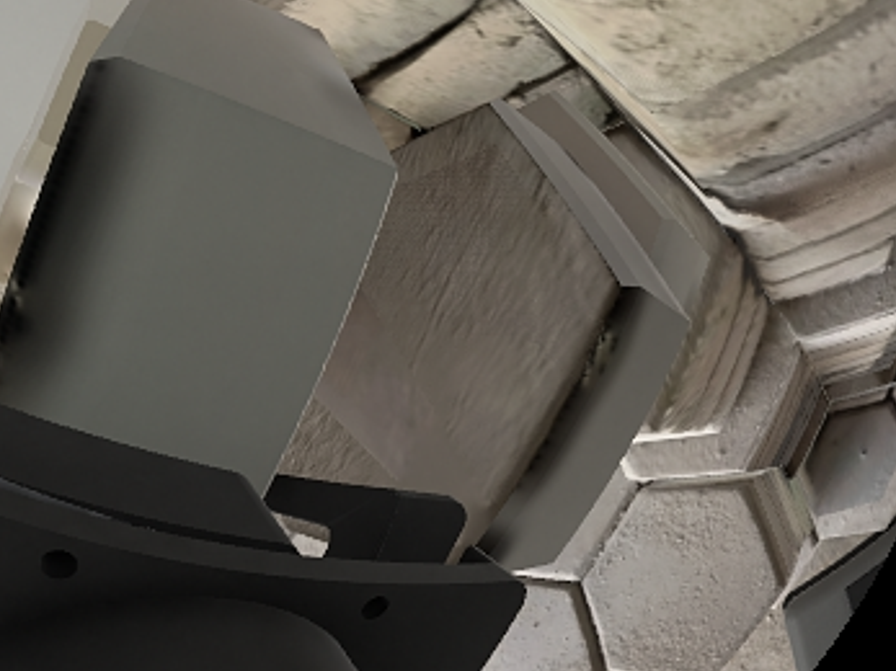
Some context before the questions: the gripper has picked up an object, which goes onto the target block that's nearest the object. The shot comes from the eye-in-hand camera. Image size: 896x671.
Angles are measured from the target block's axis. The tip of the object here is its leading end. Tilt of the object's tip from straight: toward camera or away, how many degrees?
Toward, 12°
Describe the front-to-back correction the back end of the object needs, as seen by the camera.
Leaning toward the camera
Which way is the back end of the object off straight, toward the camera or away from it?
Away from the camera, by 12°.
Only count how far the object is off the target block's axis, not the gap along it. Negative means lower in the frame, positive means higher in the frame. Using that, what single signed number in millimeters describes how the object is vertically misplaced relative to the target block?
-11 mm
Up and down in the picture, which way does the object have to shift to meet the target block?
Up
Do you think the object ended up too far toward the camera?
No
